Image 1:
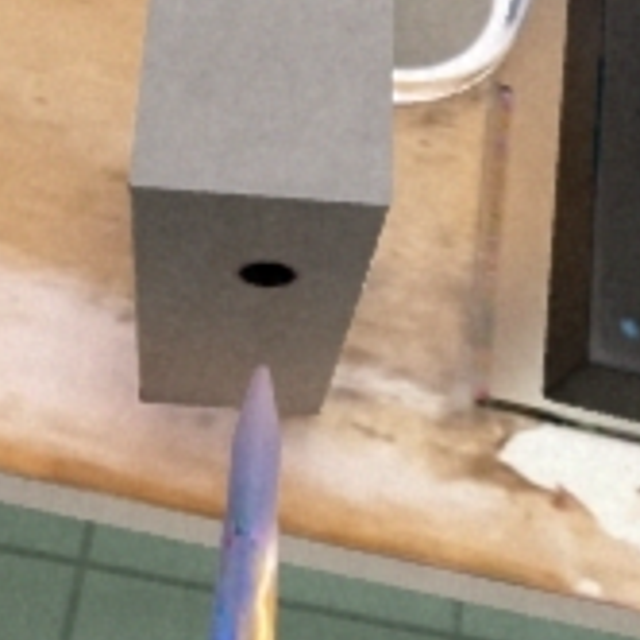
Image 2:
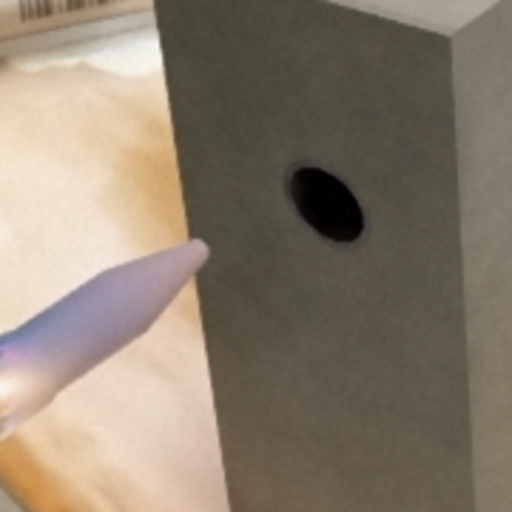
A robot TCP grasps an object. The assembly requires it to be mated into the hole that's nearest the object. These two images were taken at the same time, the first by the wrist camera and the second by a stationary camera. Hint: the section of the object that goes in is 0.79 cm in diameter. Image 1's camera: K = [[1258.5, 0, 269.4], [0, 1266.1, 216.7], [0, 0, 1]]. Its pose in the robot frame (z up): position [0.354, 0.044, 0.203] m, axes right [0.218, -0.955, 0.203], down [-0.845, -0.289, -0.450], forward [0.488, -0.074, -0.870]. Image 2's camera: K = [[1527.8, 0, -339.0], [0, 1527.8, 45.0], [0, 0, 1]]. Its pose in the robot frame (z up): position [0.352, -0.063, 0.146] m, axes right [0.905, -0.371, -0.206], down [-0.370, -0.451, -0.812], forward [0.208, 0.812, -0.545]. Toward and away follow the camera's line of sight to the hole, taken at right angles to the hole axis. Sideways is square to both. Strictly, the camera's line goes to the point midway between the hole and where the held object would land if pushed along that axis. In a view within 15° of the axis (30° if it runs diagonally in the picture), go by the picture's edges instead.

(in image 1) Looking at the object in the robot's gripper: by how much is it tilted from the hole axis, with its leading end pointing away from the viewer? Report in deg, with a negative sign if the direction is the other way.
0

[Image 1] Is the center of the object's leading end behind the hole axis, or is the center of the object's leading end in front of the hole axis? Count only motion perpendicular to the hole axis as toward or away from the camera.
in front

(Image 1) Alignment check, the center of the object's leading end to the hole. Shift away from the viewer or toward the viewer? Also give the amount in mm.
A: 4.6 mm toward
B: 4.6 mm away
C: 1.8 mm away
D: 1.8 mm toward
B

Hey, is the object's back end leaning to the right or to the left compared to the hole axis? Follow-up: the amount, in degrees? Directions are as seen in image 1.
left, 1°
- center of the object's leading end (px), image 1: (261, 368)
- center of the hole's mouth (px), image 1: (267, 274)
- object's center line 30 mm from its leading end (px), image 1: (246, 591)
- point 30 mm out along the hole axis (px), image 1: (257, 474)
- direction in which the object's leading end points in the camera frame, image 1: [0.06, -0.88, 0.46]
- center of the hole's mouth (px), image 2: (326, 205)
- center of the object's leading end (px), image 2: (201, 248)
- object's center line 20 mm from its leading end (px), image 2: (41, 357)
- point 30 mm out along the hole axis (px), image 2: (107, 361)
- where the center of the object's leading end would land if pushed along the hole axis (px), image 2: (319, 165)
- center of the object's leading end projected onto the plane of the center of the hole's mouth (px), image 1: (267, 261)

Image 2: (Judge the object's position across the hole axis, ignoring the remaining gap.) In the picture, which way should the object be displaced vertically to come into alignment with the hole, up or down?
Down

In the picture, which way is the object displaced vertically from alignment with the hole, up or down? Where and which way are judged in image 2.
Up
